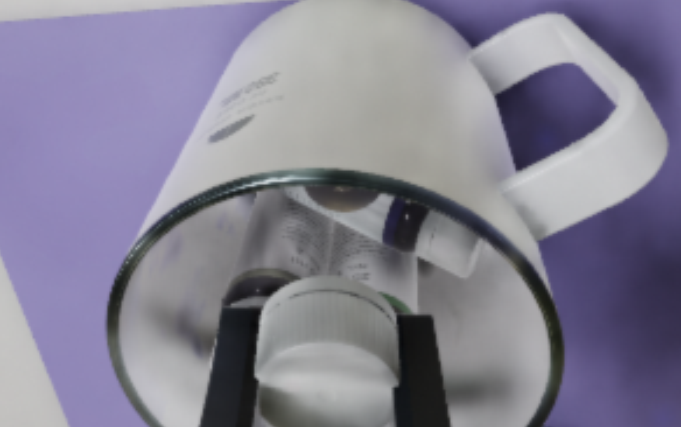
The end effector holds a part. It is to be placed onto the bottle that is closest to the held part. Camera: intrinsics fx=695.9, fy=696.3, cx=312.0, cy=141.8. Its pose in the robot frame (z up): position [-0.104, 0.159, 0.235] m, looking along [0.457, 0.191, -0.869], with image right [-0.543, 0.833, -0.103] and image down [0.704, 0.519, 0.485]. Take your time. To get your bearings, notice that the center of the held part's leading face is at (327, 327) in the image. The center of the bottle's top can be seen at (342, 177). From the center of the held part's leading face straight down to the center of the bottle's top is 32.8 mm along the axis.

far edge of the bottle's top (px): (338, 212)
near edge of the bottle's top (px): (346, 141)
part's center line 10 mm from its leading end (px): (326, 377)
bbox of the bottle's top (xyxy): [301, 141, 384, 212]
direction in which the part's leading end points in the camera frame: [0.03, -0.50, 0.87]
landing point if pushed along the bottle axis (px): (341, 208)
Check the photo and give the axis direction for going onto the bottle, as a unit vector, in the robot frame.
[0.00, 0.00, -1.00]
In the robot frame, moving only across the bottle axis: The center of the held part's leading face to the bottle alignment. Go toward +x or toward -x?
-x
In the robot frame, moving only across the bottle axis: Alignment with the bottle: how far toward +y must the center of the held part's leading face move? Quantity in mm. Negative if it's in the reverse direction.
-4
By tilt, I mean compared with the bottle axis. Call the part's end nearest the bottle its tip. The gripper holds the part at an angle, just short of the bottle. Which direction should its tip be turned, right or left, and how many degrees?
Right, 4 degrees
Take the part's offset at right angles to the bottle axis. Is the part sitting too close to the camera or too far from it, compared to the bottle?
Too far
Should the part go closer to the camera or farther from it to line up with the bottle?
Closer
